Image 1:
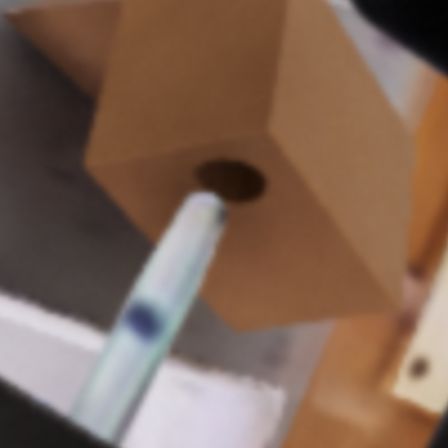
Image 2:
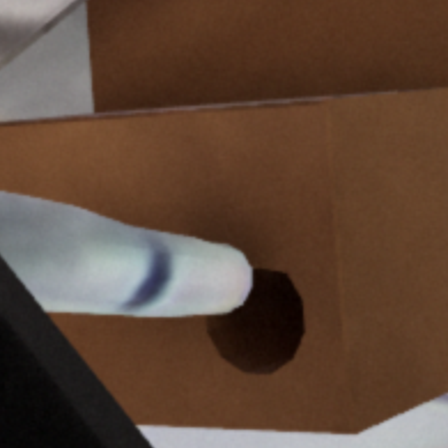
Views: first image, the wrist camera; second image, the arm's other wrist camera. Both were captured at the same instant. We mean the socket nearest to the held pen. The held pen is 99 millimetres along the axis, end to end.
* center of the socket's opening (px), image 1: (229, 181)
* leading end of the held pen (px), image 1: (210, 201)
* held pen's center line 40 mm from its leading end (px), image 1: (102, 414)
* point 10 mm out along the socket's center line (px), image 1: (219, 236)
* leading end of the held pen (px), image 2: (225, 279)
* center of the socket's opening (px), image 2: (253, 315)
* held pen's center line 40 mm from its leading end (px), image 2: (37, 256)
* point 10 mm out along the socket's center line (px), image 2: (200, 331)
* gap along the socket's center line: 1.7 mm
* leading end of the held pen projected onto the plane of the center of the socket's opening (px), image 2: (234, 276)
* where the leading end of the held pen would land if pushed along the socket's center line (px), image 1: (212, 192)
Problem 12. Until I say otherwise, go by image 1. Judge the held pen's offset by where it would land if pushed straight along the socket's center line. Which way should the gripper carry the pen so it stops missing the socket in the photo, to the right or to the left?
It should carry it to the right.
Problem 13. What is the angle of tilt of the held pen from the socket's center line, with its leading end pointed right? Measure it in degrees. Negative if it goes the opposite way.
13
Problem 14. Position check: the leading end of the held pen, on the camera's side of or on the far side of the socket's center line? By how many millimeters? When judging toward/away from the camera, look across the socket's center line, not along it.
far side, 3.6 mm
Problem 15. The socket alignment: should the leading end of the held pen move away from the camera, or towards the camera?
towards
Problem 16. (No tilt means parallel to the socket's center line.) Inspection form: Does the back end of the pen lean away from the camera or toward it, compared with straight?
The back end leans 3° toward the camera.
